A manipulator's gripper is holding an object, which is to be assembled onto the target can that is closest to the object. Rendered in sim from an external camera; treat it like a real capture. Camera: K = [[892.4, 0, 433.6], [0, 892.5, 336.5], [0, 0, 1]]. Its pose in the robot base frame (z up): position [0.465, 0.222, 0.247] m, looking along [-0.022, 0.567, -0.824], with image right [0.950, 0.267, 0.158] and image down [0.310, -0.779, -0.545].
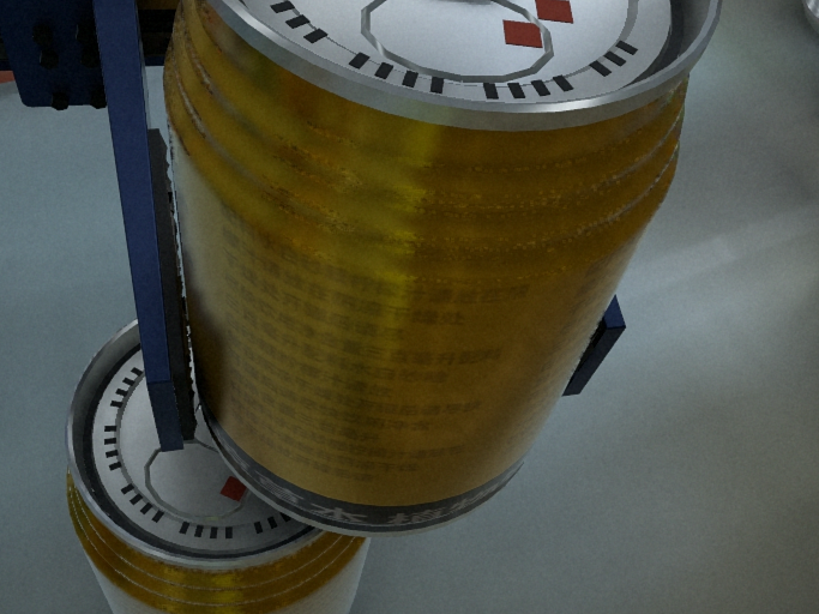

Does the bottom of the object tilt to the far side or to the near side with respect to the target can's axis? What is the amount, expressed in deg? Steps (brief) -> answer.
If it were straight, the object would be seen about 31° from end-on
It's seen about 33° from end-on
Its rear end leans 33 - 31 = 2° to the far side, so its bottom points to the near side
So: 2° to the near side
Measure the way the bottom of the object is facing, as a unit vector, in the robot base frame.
[0.01, -0.03, -1.00]
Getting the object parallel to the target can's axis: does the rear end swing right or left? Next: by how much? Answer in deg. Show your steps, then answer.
Bottom at [374, 376]
50 mm back along its center line: [410, 191]
If it were straight, that would be at [410, 199]
The difference has a component of 0.2 px left
At about 6.89 px/mm, that's 0.2 / 6.89 = 0.0 mm
Its rear end leans asin(0.0 / 50) = 0° that way
So: 0°
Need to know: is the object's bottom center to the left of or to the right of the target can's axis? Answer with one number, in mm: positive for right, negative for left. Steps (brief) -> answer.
Bottom at [374, 376], target can at [227, 415]
Gap along the axis ≈ 9.8 mm
Pushed straight on, it lands at [369, 401]
Its miss has a component of 140.2 px right
Scale that way ≈ 5.17 px/mm
Offset = 140.2 / 5.17 = 27.1 mm
So: +27.1
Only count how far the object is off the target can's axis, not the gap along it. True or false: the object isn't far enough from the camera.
False
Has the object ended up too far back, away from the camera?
Yes
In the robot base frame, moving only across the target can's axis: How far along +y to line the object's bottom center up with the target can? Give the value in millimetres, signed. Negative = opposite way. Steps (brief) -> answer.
Move right ≈ -27.1 mm, along [0.96, 0.29, 0.00]
Move to the far side ≈ -5.0 mm, along [-0.29, 0.96, 0.00]
y: -27.1 × 0.29 + -5.0 × 0.96 = -12.7 mm
So: -12.7
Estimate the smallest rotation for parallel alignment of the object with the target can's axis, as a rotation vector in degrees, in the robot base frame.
[2, 1, 0]
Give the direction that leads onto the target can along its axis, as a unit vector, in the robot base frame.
[0.00, 0.00, -1.00]
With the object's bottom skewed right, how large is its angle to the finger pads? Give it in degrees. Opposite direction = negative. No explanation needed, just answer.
0
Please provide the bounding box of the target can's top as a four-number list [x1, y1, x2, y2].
[65, 291, 380, 565]
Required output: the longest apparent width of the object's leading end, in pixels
344
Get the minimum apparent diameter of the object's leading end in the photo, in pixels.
290
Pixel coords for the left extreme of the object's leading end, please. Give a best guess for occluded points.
[199, 364]
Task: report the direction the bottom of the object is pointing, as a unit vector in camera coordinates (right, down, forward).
[-0.16, 0.57, 0.81]
